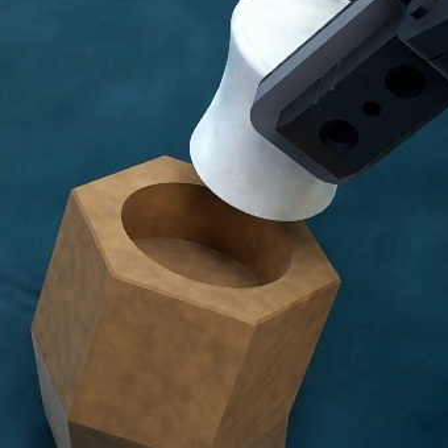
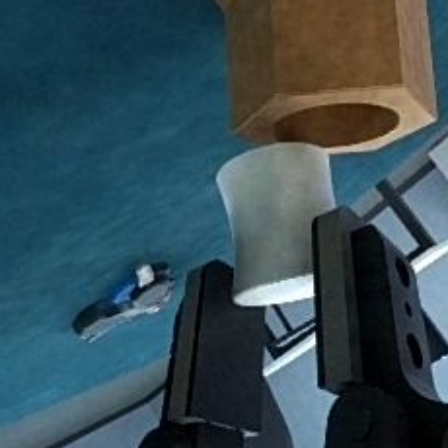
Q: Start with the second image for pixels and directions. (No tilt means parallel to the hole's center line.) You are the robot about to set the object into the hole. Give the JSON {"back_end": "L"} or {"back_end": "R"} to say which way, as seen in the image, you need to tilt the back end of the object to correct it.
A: {"back_end": "L"}
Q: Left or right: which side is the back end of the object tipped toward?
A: Right
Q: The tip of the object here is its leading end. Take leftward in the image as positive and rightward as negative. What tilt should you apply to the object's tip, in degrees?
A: -8°
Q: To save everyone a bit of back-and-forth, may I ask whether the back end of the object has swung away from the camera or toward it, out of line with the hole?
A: Toward
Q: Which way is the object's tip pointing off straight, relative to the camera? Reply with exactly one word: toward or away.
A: away
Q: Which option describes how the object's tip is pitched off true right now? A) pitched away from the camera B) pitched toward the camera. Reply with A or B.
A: A
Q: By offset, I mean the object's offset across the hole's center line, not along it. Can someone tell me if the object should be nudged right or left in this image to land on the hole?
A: It should be nudged right.
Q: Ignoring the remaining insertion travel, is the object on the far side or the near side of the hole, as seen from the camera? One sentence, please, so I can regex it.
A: It is on the far side.
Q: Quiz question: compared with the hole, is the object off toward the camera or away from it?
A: Away from it
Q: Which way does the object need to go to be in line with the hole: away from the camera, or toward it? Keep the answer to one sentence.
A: It needs to go toward the camera.
